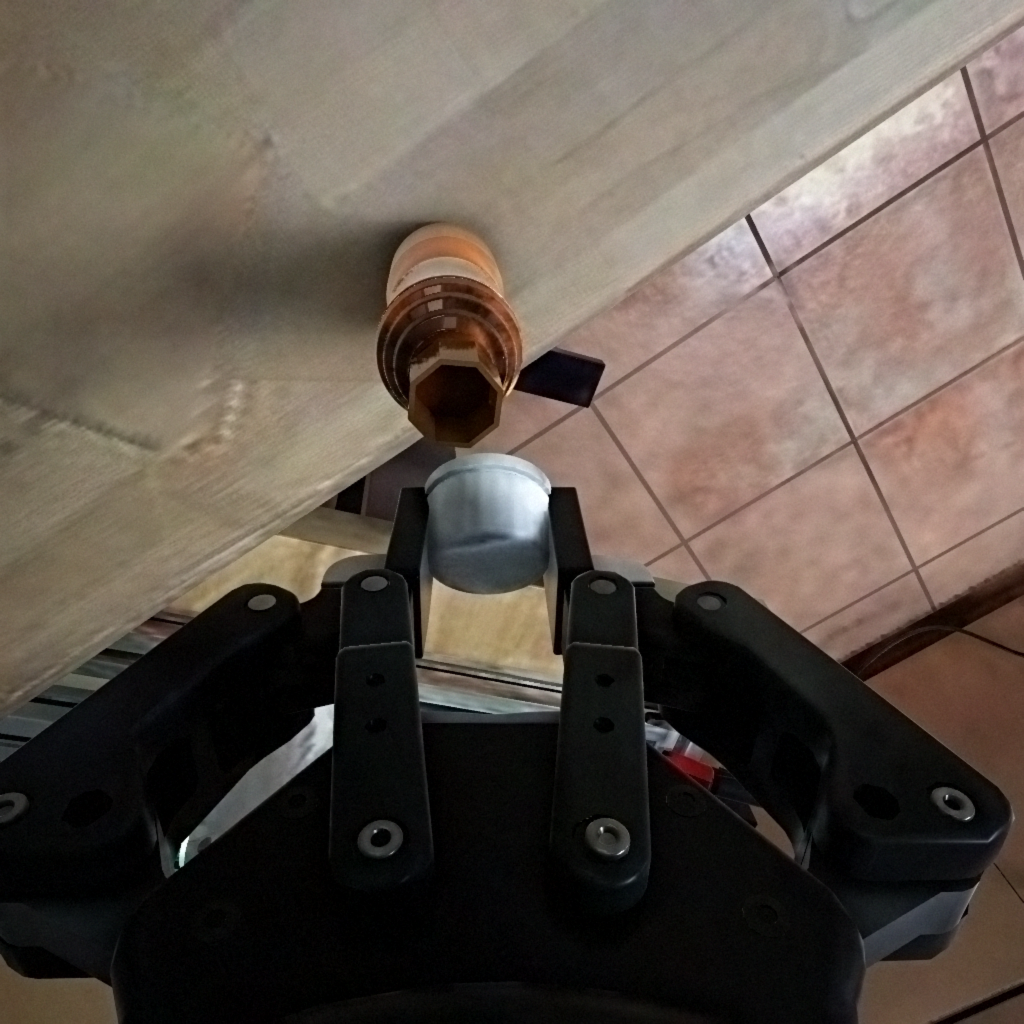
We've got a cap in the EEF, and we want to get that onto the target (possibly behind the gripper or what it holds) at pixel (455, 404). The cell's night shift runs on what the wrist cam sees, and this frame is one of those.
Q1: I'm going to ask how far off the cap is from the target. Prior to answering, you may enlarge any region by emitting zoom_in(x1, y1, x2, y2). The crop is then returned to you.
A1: zoom_in(310, 260, 660, 610)
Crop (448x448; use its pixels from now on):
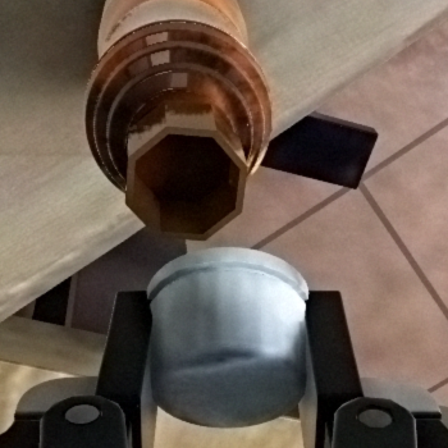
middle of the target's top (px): [186, 185]
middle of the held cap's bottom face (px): [227, 297]
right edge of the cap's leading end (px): [309, 294]
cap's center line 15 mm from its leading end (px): [228, 367]
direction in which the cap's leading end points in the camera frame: [-0.02, -0.81, 0.58]
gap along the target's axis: 18.7 mm
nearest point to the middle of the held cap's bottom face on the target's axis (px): [190, 224]
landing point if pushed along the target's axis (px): [220, 253]
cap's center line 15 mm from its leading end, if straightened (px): [234, 339]
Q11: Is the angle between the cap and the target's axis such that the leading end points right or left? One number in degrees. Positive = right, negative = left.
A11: 7
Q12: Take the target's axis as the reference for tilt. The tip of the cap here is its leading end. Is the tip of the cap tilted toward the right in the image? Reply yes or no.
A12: yes
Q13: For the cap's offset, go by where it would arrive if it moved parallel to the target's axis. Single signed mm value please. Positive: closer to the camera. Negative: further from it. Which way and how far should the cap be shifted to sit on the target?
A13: 15.4
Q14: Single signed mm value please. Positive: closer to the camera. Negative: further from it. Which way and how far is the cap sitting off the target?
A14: -15.4
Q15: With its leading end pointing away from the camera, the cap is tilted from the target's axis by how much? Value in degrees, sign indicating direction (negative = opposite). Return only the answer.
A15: -25
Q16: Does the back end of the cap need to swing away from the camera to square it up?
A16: No
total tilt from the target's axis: 25 degrees
